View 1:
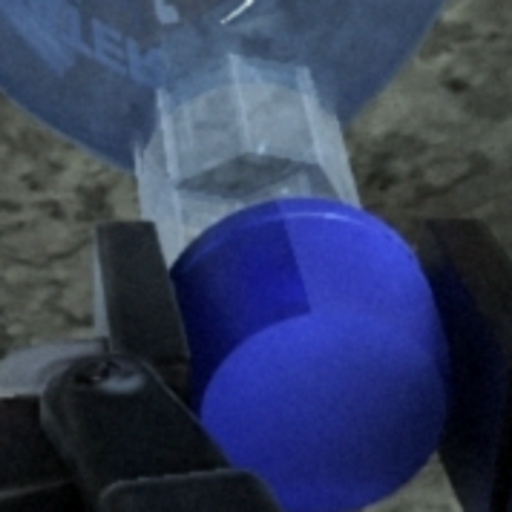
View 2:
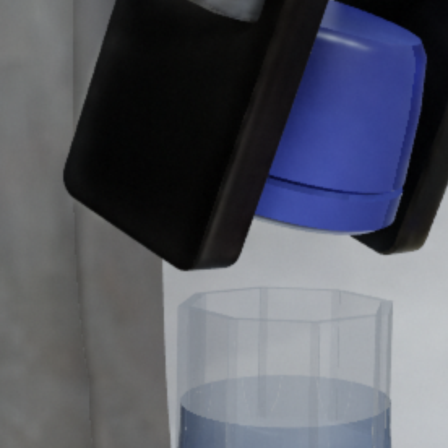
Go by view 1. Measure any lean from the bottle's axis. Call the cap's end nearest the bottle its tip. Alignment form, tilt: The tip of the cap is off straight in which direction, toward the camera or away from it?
The tip is off straight by 18.2° away from the camera.
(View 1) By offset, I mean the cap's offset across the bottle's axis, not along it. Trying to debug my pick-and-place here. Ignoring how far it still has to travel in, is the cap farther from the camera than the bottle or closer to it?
Farther
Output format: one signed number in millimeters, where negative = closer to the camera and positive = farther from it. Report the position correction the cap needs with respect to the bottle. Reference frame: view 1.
-2.7
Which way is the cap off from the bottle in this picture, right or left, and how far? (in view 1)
Right, 2.1 mm
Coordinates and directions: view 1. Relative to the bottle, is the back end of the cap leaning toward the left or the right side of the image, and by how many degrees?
Toward the right side, 3.4 degrees
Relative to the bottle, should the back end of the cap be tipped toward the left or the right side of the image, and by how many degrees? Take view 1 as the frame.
Toward the left side, 3.4 degrees
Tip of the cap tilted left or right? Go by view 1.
Left
